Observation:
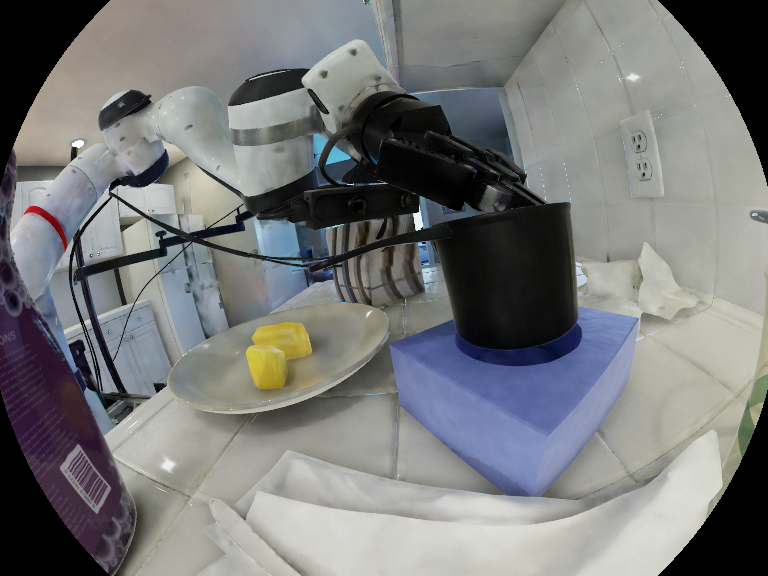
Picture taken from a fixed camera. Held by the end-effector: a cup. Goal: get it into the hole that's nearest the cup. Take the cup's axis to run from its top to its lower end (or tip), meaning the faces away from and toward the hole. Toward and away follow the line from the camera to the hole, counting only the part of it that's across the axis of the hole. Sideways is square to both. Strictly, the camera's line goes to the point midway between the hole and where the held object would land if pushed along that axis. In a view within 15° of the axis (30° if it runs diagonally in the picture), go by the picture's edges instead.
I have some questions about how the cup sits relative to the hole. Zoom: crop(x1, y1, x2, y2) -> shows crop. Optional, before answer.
crop(370, 170, 640, 440)
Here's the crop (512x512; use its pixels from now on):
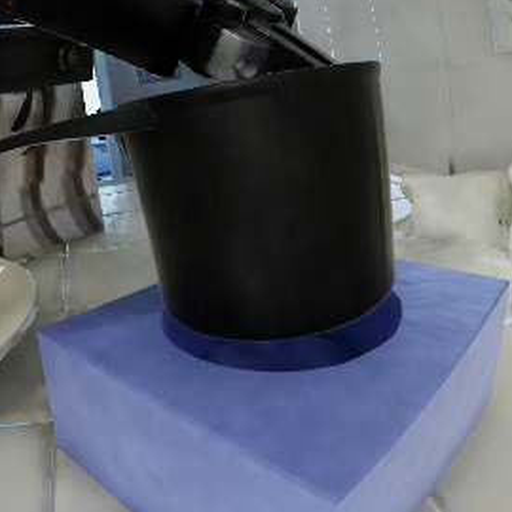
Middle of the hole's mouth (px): [282, 307]
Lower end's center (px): [280, 297]
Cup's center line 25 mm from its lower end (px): [271, 214]
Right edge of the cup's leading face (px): [390, 283]
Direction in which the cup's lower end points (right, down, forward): [0.21, 0.97, 0.12]
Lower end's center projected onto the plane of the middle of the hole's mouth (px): [280, 307]
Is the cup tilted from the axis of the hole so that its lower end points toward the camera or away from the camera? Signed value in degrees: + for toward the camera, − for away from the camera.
3
